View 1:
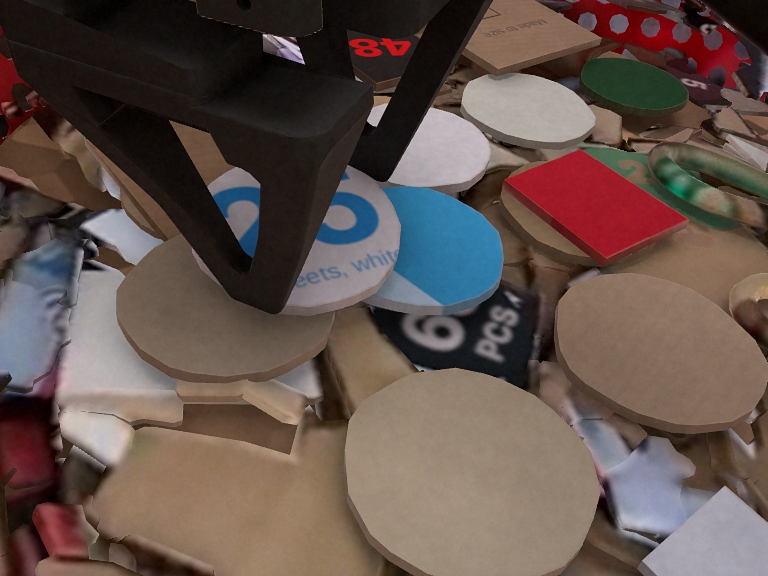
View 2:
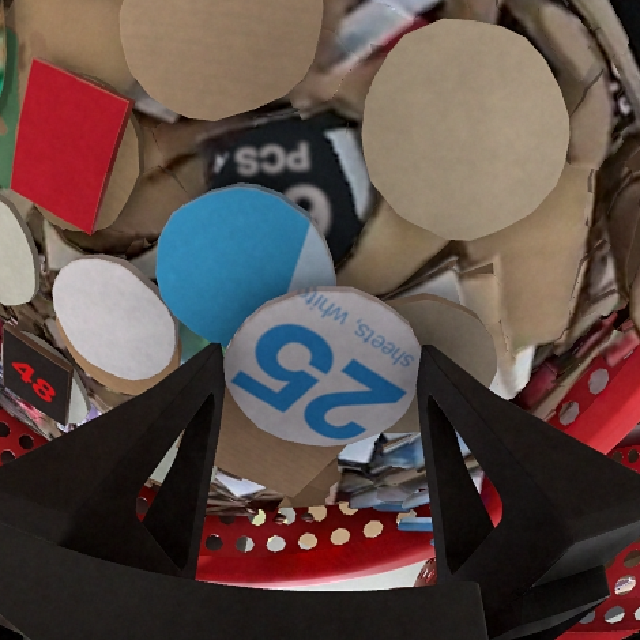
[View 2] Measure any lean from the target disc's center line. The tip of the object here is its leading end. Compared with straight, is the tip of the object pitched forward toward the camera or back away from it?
The tip is pitched back away from the camera.
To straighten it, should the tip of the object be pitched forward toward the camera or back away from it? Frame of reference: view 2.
The tip should be pitched forward toward the camera.
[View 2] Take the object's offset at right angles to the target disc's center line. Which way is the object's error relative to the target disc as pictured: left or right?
Left
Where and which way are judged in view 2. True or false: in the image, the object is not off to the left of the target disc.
False
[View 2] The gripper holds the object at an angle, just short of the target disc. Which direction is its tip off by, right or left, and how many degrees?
Left, 6 degrees
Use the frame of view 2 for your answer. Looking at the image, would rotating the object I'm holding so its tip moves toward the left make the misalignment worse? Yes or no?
Yes
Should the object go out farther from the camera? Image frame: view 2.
Yes
